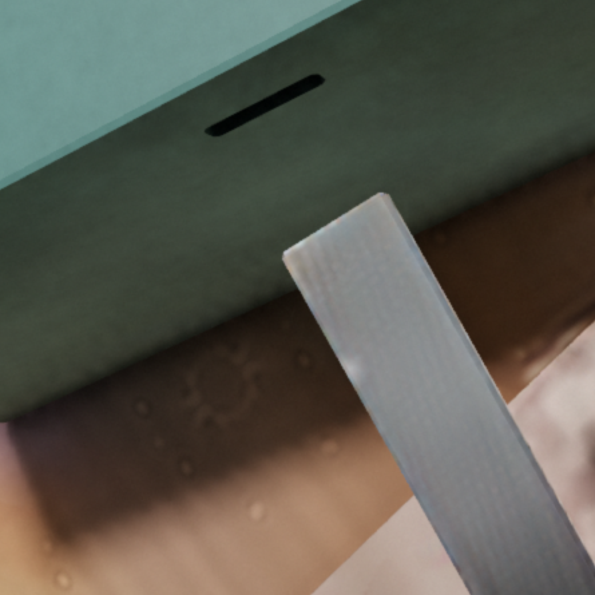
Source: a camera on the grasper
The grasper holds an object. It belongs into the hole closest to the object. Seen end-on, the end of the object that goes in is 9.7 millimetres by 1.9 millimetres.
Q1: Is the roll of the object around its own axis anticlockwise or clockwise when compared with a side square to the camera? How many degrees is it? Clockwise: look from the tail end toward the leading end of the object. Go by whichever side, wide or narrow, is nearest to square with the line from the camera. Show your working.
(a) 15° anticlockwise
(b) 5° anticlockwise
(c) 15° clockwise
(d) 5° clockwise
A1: Across its leading end, its midline runs from (280,253) to (385,189)
Square to the camera, that would run from (276,253) to (387,190)
So it's rolled about 15° anticlockwise
So: a

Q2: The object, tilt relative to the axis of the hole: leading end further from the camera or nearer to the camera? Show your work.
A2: If it were straight, the object would be seen about 76° from end-on
It's seen about 84° from end-on
Its tail end leans 84 - 76 = 8° further from the camera, so its leading end points nearer to the camera
So: Nearer

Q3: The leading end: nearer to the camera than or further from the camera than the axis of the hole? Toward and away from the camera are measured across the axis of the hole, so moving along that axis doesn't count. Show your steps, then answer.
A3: Leading end at (332,221), hole at (264,106)
Gap along the axis ≈ 11.7 mm
Pushed straight in, it lands at (279,83)
Its miss has a component of 15.6 px nearer to the camera
Scale that way ≈ 4.51 px/mm
Offset = 15.6 / 4.51 = 3.5 mm
So: Nearer

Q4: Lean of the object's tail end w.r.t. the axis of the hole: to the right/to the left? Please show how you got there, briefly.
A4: Leading end at (332,221)
20 mm back along its center line: (461,451)
If it were straight, that would be at (426,468)
The difference has a component of 39.3 px to the right
At about 13.35 px/mm, that's 39.3 / 13.35 = 2.9 mm
Its tail end leans asin(2.9 / 20) = 8° that way, so its leading end points to the left
So: Right

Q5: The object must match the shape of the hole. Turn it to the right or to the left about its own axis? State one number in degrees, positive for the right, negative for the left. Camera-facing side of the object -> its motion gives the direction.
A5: -1

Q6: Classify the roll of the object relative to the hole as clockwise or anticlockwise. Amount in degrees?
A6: Clockwise, 1°
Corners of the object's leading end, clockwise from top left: (276,253), (382,189), (388,189), (283,252)
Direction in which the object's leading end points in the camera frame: [-0.49, -0.87, 0.00]
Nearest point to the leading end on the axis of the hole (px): (315,239)
